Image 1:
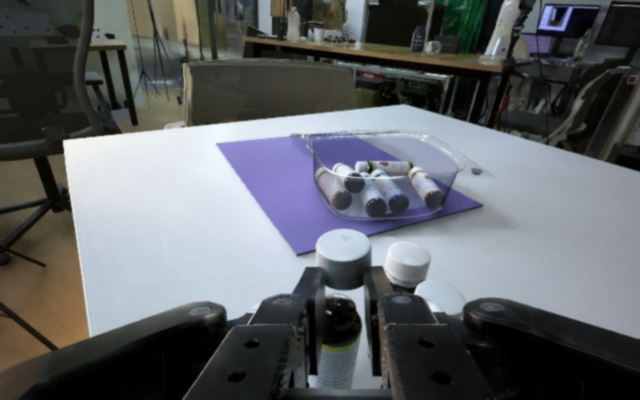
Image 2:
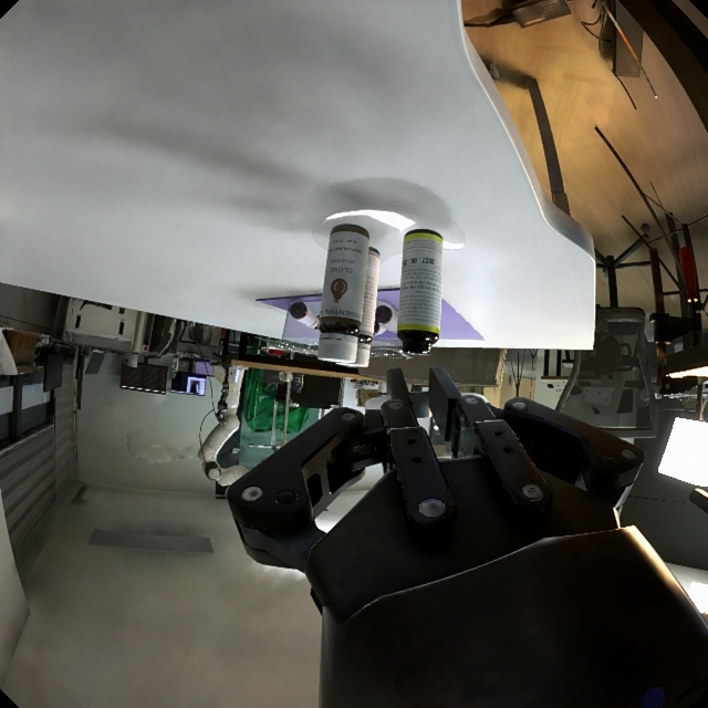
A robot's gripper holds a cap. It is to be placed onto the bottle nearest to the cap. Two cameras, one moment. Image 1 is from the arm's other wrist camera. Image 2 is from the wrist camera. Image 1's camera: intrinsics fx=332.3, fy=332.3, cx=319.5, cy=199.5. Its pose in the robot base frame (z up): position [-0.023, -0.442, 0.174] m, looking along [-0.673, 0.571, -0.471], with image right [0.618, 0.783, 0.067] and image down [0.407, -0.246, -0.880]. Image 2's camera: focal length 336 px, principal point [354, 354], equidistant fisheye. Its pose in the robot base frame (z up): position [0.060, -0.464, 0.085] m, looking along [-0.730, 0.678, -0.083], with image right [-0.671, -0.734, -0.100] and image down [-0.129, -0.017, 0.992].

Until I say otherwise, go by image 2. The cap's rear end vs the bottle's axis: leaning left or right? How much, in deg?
right, 7 deg
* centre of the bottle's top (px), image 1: [337, 306]
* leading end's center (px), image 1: [344, 271]
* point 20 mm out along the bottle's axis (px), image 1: [342, 270]
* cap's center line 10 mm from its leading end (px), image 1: [343, 251]
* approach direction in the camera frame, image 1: [-0.07, 0.88, 0.47]
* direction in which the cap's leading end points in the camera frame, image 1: [0.06, 0.88, 0.48]
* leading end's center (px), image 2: [412, 391]
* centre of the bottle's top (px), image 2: [416, 353]
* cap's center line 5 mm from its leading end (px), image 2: [412, 401]
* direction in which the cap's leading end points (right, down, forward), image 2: [-0.02, -0.99, 0.10]
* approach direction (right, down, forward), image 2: [0.10, -0.99, 0.08]
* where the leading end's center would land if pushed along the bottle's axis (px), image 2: [415, 353]
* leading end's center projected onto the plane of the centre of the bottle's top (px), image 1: [339, 309]
